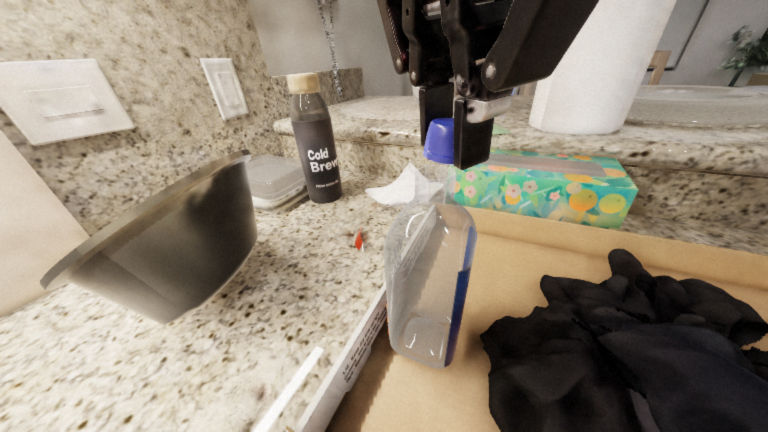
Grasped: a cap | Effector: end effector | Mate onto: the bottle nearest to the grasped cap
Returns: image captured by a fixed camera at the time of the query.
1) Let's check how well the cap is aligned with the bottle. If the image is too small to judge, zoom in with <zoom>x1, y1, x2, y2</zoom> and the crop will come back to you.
<zoom>400, 110, 500, 210</zoom>
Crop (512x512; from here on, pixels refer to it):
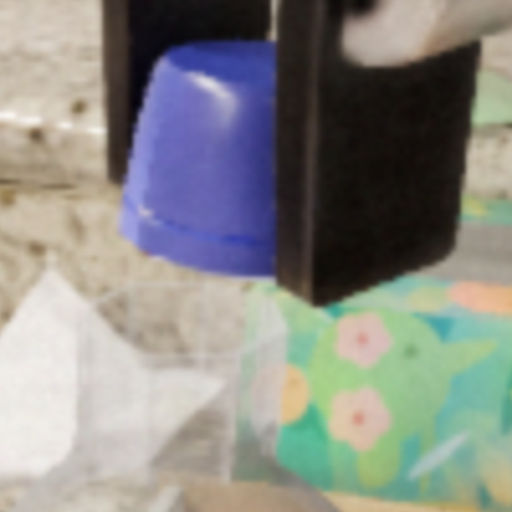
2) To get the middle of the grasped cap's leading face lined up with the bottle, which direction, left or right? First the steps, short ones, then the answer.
Lower end at (243, 239), bottle at (179, 317)
Gap along the axis ≈ 5.4 mm
Pushed straight on, it lands at (240, 280)
Its miss has a component of 58.7 px right
Scale that way ≈ 8.16 px/mm
Offset = 58.7 / 8.16 = 7.2 mm
=> Left
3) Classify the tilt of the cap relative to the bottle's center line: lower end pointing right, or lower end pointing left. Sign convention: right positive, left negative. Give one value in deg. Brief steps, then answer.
Lower end at (243, 239)
20 mm back along its center line: (270, 75)
If it were straight, that would be at (256, 76)
The difference has a component of 14.0 px right
At about 8.74 px/mm, that's 14.0 / 8.74 = 1.6 mm
Its rear end leans asin(1.6 / 20) = 5° that way, so its lower end points left
=> -5
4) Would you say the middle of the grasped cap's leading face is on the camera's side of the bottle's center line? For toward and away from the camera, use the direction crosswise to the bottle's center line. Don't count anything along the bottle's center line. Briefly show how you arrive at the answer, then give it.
Lower end at (243, 239), bottle at (179, 317)
Gap along the axis ≈ 5.4 mm
Pushed straight on, it lands at (240, 280)
Its miss has a component of 38.4 px away from the camera
Scale that way ≈ 3.03 px/mm
Offset = 38.4 / 3.03 = 12.7 mm
=> No
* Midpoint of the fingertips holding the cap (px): (269, 218)
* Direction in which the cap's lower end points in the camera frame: [-0.02, 0.84, 0.54]
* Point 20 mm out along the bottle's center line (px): (187, 152)
